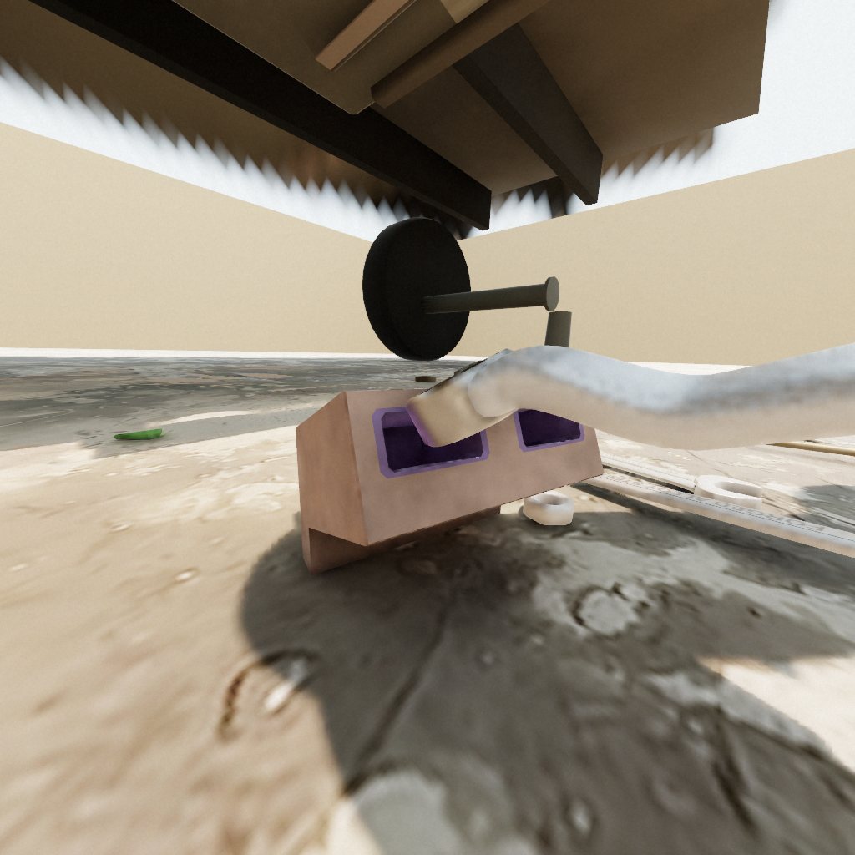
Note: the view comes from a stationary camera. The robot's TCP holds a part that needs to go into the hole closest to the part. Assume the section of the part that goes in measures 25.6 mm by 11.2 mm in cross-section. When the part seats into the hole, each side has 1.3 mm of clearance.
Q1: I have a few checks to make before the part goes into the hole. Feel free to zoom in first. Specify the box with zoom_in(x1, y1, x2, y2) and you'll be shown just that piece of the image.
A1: zoom_in(330, 150, 810, 630)
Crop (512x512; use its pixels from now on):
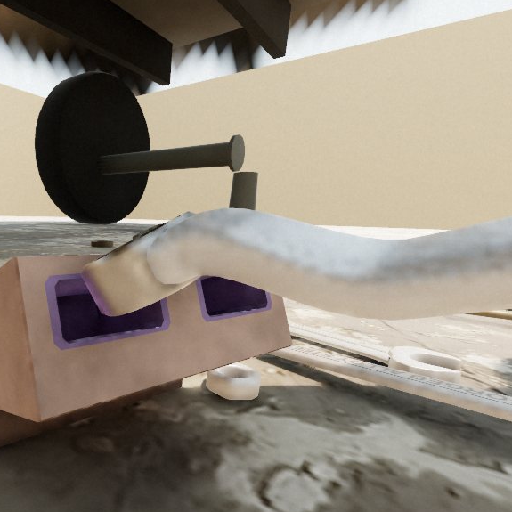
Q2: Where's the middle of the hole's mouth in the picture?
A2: (113, 305)
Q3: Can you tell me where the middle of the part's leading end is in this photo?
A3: (112, 277)
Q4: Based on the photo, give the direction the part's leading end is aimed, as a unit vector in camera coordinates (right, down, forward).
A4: [-0.52, 0.16, 0.84]
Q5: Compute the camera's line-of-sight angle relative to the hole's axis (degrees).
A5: 35 deg
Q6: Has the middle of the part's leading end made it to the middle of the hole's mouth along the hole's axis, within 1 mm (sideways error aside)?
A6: Yes
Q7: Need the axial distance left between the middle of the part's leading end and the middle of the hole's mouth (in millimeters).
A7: 0.6 mm
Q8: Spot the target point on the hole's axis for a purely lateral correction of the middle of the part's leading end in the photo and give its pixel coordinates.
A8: (115, 304)
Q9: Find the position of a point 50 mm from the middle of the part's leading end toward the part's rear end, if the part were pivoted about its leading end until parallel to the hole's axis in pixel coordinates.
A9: (346, 189)
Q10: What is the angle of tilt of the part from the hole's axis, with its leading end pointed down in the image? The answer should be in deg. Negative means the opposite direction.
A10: 0
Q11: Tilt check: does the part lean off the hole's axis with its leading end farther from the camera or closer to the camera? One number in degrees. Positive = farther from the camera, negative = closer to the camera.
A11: 0
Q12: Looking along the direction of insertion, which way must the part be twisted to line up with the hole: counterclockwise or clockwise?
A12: clockwise
